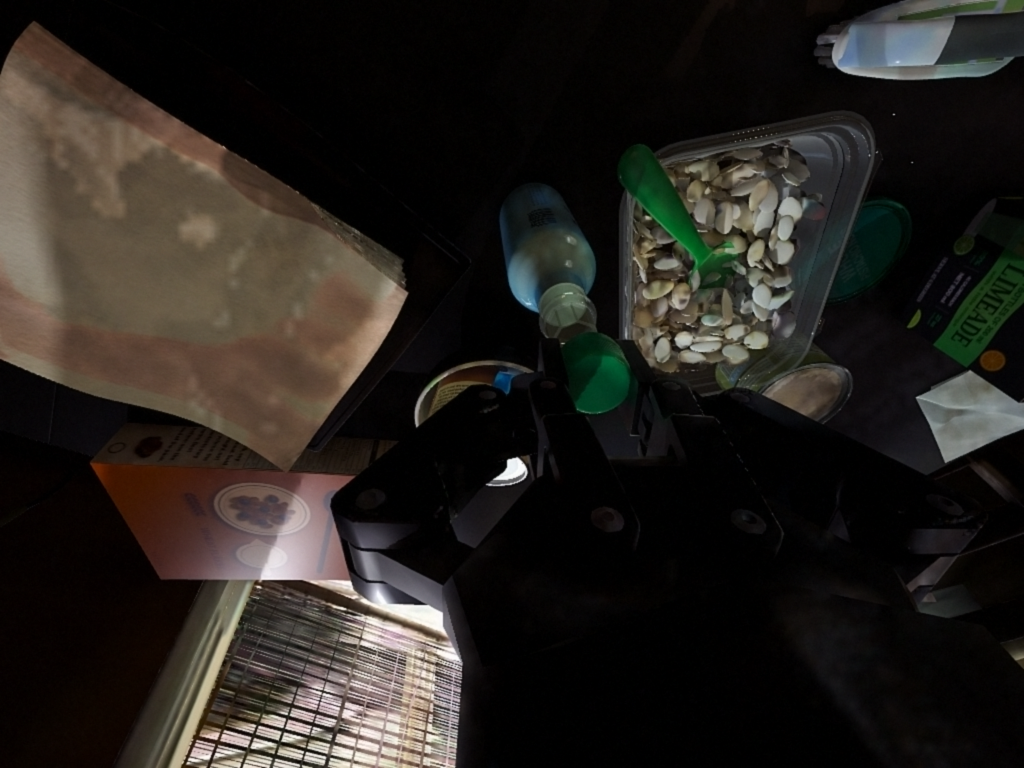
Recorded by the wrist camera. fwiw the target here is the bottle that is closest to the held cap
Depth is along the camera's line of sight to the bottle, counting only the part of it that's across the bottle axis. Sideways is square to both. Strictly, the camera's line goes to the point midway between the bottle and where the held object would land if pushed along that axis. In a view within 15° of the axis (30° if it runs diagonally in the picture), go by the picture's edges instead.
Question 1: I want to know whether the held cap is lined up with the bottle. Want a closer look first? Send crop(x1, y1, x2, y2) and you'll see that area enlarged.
crop(500, 290, 640, 430)
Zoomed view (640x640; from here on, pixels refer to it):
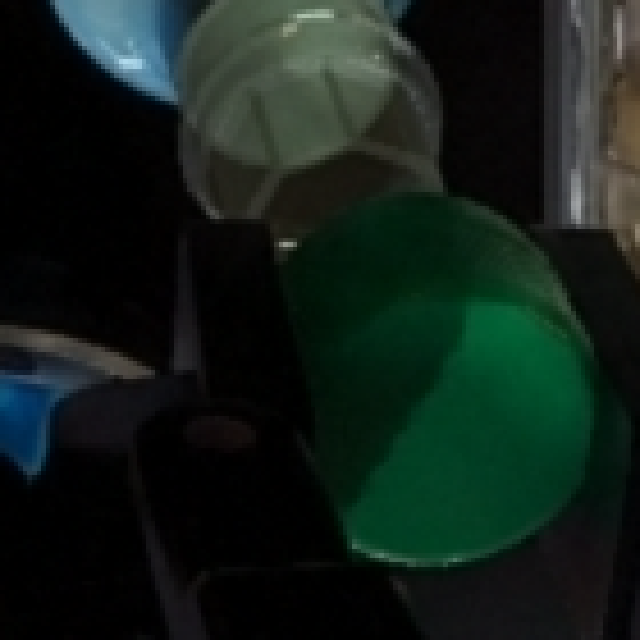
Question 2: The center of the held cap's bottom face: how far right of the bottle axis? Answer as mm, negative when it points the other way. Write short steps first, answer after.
Leading end at (405, 330), bottle at (345, 234)
Gap along the axis ≈ 16.3 mm
Pushed straight on, it lands at (366, 224)
Its miss has a component of 24.0 px right
Scale that way ≈ 11.13 px/mm
Offset = 24.0 / 11.13 = 2.2 mm
So: 2.2
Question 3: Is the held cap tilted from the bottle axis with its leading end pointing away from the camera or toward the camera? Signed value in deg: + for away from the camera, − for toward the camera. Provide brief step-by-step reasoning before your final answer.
If it were straight, the held cap would be seen about 39° from end-on
It's seen about 27° from end-on
Its rear end leans 39 - 27 = 12° toward the camera, so its leading end points away from the camera
So: 12
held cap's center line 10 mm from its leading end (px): (425, 382)
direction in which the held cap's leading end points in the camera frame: [0.00, -0.47, 0.88]
